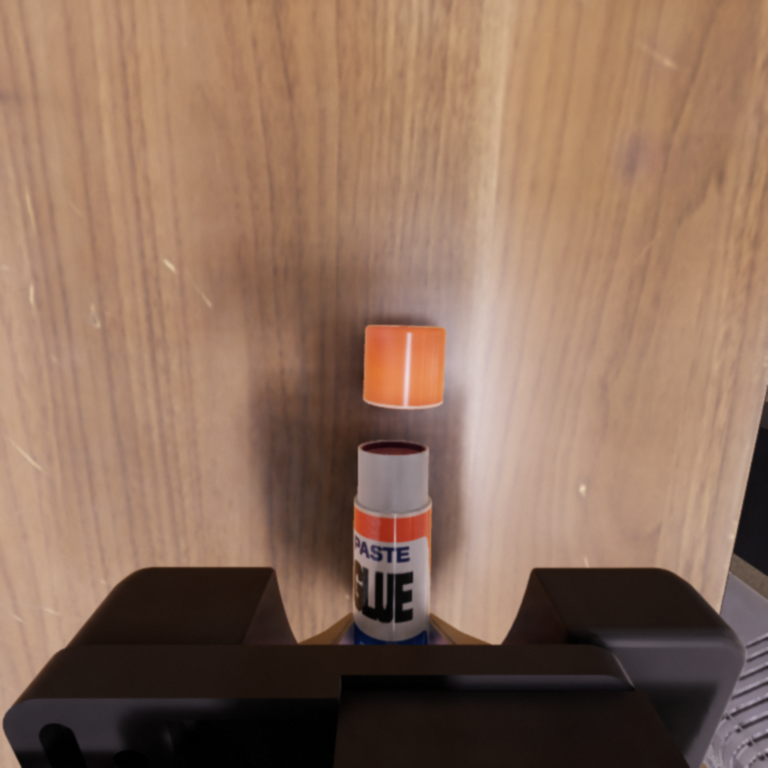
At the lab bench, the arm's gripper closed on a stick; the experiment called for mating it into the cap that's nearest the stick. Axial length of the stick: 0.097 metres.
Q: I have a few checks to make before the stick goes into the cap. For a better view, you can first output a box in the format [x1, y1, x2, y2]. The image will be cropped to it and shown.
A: [220, 260, 620, 660]
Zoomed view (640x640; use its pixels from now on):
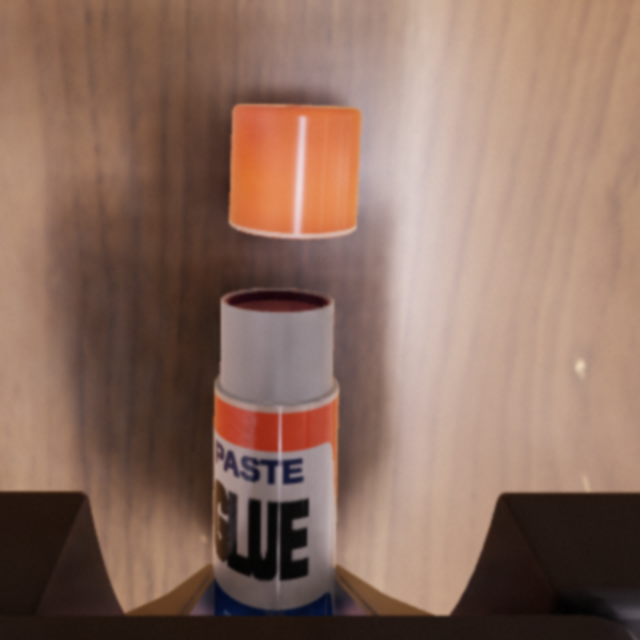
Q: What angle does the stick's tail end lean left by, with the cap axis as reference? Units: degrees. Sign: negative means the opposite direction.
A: -1
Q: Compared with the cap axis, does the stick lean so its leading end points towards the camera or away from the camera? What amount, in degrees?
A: away, 6°
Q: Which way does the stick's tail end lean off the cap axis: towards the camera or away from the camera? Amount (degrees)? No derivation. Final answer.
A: towards, 6°
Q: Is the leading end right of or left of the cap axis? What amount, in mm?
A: left, 2.7 mm
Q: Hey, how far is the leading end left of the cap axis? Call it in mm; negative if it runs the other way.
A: 2.7
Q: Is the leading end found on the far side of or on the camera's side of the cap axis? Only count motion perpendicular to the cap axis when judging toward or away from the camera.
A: camera's side
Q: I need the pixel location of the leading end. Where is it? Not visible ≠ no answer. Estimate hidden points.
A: x=277, y=298
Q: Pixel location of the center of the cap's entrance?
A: x=292, y=224
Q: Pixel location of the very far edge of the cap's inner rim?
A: x=292, y=212
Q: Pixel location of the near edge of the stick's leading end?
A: x=275, y=312
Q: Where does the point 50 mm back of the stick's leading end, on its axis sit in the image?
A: x=274, y=525
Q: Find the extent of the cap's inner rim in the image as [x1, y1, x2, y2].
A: [234, 212, 352, 237]
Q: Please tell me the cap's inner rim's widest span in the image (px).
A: 118 px
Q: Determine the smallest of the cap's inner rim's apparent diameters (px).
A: 25 px
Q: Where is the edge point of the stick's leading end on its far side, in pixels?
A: x=278, y=287
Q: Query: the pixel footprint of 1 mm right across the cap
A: 4.6
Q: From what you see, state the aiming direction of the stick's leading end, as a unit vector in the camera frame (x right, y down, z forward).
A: [0.01, -1.00, -0.06]
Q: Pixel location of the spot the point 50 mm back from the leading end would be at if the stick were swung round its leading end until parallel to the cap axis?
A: x=270, y=508
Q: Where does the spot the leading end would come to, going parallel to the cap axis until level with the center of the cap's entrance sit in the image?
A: x=279, y=227
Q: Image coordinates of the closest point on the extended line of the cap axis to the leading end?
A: x=289, y=293
